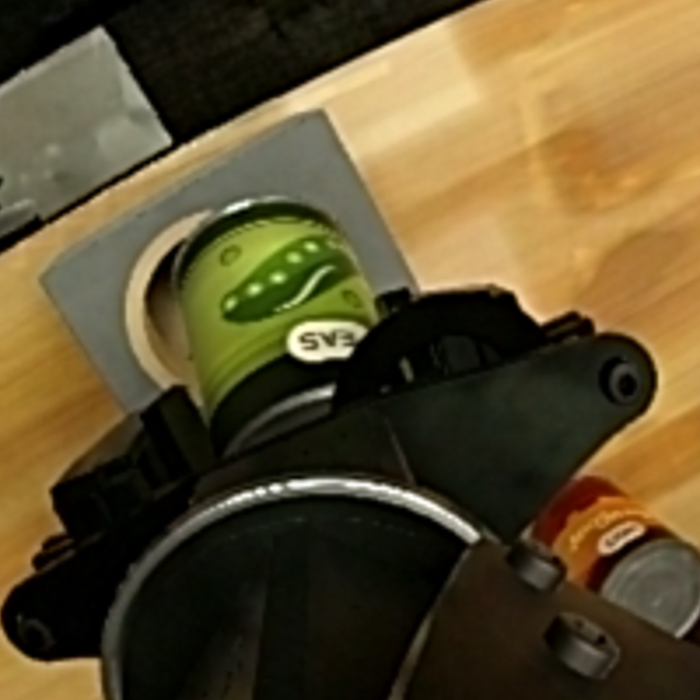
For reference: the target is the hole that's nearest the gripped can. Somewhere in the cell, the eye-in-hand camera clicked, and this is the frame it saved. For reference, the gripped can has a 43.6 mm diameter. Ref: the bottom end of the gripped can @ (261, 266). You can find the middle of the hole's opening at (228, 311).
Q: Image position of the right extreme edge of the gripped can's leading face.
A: (346, 256)
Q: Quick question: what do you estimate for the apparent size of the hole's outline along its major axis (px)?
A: 172
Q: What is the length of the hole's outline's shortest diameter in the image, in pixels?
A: 167
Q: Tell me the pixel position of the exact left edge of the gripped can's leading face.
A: (171, 276)
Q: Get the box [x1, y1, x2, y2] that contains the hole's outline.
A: [142, 225, 313, 393]
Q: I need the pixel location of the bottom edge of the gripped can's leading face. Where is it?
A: (251, 330)
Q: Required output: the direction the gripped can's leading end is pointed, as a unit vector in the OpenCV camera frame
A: [-0.28, -0.75, 0.60]
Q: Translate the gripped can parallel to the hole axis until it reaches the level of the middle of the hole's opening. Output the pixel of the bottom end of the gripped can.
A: (254, 257)
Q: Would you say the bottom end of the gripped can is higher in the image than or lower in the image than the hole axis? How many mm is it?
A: 14 mm higher
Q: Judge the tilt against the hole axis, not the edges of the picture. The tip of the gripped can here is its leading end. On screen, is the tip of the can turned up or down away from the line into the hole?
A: up
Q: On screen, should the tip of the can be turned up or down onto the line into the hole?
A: down
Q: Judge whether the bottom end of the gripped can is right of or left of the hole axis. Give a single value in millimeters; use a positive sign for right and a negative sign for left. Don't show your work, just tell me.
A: 7
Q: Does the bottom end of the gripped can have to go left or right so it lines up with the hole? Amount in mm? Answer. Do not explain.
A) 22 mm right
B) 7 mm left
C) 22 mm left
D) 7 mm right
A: B
